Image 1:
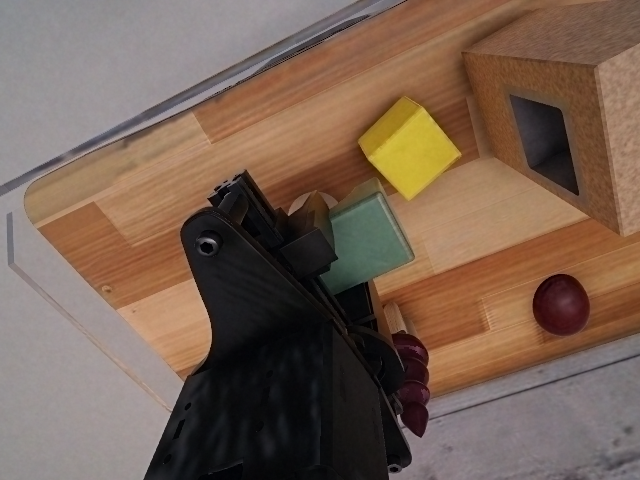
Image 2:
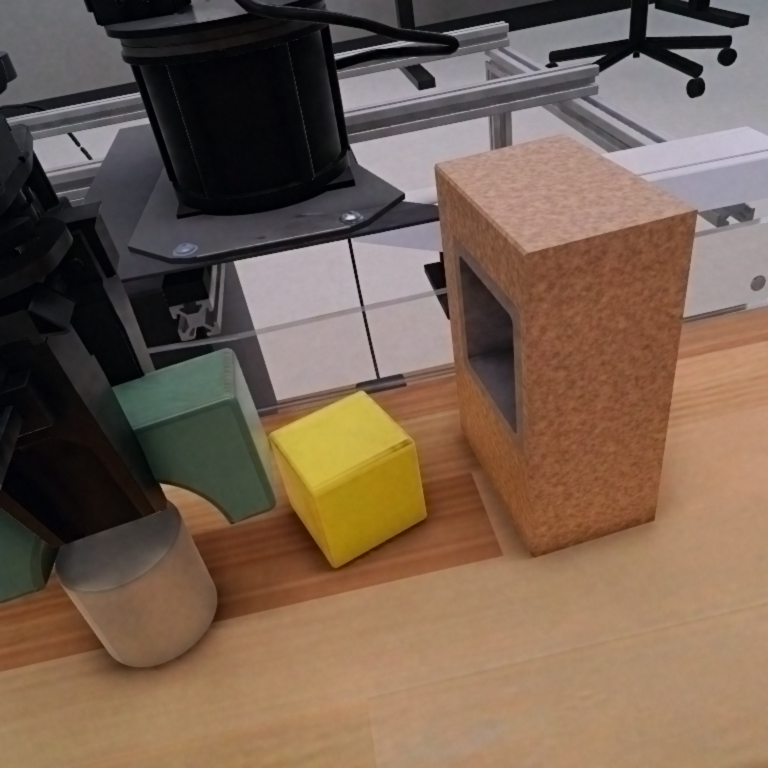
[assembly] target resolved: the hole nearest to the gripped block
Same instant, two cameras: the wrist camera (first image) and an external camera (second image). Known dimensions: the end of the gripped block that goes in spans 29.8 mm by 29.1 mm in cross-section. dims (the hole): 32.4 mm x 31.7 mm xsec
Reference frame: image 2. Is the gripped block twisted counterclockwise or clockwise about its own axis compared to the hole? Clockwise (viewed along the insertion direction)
Counterclockwise
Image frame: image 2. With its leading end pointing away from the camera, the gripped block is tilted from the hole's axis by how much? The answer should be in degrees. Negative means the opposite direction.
-1
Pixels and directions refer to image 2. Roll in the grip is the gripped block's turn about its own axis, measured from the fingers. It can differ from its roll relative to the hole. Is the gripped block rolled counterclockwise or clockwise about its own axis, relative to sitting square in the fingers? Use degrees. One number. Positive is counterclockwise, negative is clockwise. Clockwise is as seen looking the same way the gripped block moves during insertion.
9
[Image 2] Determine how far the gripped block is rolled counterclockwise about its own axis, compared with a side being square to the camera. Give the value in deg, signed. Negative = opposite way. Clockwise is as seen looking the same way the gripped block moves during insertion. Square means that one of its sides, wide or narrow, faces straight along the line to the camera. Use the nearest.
-26
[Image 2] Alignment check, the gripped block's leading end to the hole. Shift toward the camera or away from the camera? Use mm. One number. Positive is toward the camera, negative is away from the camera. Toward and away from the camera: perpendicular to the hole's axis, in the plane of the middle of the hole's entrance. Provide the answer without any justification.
0.9
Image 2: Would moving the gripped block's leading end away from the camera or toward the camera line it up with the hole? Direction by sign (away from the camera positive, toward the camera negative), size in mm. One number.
-0.9
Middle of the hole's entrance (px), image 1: (542, 142)
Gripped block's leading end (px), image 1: (395, 214)
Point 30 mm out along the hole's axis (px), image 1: (461, 183)
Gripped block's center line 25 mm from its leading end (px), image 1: (339, 242)
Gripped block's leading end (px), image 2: (255, 423)
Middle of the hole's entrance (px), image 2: (487, 343)
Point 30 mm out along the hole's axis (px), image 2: (363, 376)
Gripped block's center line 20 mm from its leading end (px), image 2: (168, 451)
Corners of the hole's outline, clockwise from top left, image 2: (458, 253), (512, 318), (517, 436), (468, 361)
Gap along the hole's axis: 56.3 mm
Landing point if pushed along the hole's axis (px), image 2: (490, 359)
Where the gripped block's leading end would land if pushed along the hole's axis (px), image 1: (537, 144)
